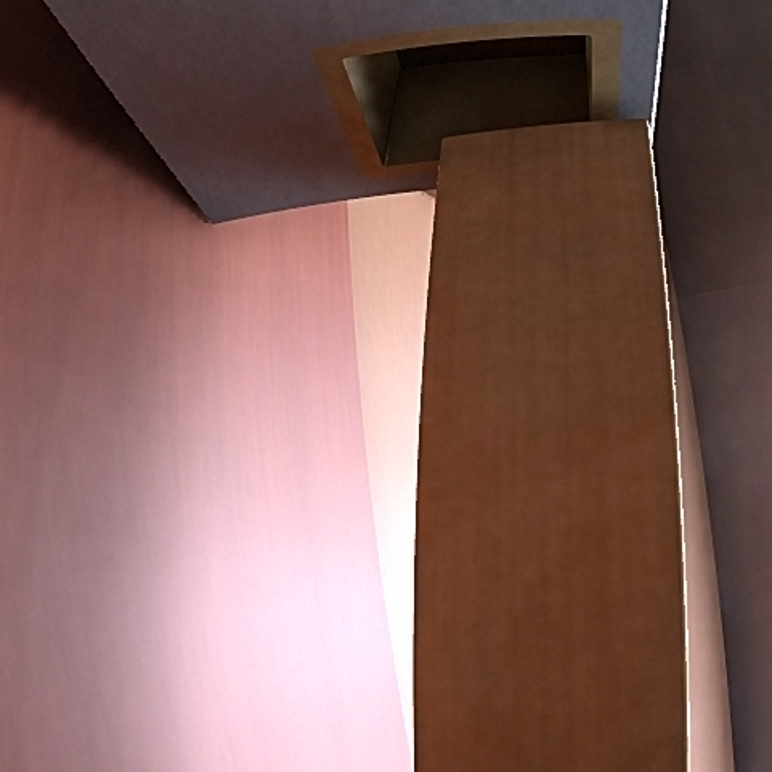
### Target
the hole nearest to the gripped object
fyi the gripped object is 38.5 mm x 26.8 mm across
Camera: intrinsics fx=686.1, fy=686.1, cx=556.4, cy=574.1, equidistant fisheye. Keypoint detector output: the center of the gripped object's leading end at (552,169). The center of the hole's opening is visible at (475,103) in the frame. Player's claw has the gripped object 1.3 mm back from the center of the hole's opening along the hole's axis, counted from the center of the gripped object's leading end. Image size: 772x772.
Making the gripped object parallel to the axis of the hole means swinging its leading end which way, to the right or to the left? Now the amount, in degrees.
0 deg
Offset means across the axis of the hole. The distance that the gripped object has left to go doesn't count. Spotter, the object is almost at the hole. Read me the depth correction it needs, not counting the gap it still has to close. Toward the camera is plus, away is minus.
+17.1 mm
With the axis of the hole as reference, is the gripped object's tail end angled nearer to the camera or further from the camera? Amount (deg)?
0 deg
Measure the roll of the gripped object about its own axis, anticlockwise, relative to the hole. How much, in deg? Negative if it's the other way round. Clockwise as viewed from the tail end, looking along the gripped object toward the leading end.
5
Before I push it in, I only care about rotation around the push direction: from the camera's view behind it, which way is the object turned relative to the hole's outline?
Counterclockwise
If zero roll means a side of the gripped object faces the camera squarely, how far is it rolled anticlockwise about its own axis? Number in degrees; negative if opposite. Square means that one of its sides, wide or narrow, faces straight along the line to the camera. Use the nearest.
7
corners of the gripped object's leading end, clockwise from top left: (441,136), (648,117), (649,203), (472,217)
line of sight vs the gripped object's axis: 48 deg
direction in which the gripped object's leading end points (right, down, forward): [-0.01, -0.99, 0.15]
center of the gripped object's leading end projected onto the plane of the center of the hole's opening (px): (551,164)
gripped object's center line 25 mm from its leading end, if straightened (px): (553,267)
